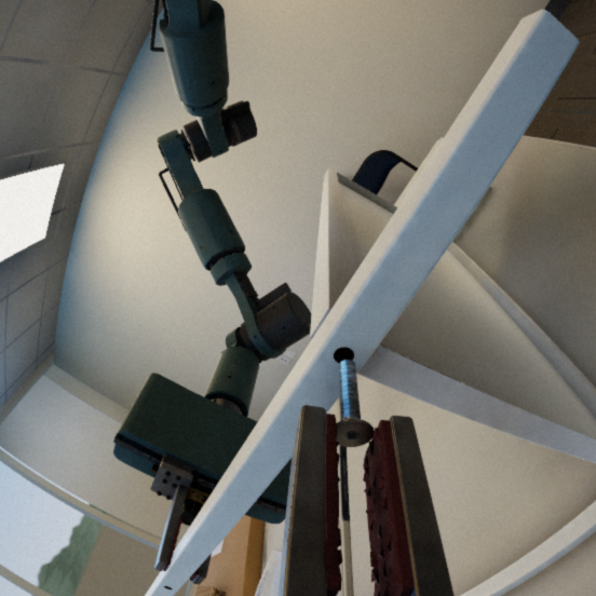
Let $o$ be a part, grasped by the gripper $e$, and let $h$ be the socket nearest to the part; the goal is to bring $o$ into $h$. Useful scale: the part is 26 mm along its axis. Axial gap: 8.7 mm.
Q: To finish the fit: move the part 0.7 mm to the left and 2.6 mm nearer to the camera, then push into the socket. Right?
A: No. That move goes the wrong way. Swing the part's rear end 6° nearer to the camera, pivoting on its leading end. Move the part 0.7 mm to the left and 2.6 mm further from the camera. Then push it straight in.
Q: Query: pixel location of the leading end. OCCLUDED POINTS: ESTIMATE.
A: (347,364)
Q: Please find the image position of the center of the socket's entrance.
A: (343,355)
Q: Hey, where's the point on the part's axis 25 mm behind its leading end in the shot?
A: (352,432)
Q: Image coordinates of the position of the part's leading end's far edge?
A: (347,370)
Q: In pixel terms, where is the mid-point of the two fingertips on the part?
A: (350,437)
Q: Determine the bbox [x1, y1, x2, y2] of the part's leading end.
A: [338, 358, 355, 370]
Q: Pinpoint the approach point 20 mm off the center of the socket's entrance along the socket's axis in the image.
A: (347,396)
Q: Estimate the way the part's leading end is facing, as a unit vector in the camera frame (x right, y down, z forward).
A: [-0.06, -0.46, 0.89]
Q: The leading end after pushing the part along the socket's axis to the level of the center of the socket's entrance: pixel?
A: (345,348)
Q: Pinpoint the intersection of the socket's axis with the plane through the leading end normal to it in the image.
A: (345,372)
